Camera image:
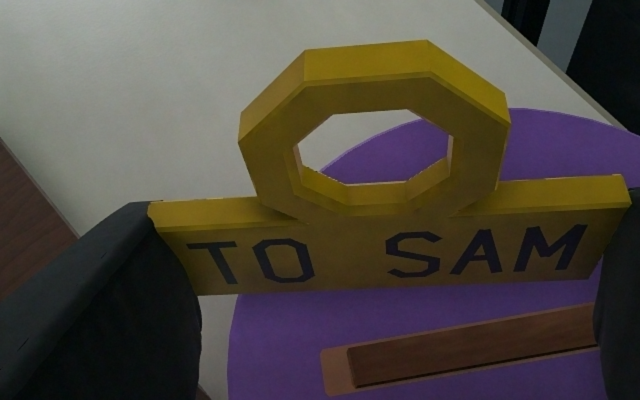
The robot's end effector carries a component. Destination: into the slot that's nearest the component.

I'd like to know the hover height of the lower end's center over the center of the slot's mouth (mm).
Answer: 19.9 mm

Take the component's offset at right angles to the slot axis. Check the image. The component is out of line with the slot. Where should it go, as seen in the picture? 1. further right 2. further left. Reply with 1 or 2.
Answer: 1

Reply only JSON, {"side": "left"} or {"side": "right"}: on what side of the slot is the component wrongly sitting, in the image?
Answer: {"side": "left"}

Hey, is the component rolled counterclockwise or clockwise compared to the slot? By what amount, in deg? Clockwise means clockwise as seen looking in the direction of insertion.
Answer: Clockwise, 8°

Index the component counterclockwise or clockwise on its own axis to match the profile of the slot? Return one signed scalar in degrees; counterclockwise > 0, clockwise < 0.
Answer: 8

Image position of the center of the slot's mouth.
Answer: (521, 338)

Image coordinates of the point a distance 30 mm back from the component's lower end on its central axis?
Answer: (370, 120)

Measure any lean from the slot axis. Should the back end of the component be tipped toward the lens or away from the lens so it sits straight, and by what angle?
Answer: Toward the lens, 2°

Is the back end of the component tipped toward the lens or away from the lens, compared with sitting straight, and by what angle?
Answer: Away from the lens, 2°

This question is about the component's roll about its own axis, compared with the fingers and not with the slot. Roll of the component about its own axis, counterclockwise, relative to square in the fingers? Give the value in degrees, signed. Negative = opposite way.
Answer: 0

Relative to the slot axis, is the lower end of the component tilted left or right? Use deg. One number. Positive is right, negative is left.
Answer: 1

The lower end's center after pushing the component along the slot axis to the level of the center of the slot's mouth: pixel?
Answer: (385, 328)

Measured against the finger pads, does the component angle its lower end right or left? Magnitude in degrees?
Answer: 0°

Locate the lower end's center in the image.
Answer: (382, 275)

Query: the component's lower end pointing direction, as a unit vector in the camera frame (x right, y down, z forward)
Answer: [0.12, 0.55, 0.83]

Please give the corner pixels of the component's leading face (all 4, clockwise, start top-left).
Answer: (193, 269), (583, 251), (590, 280), (189, 297)
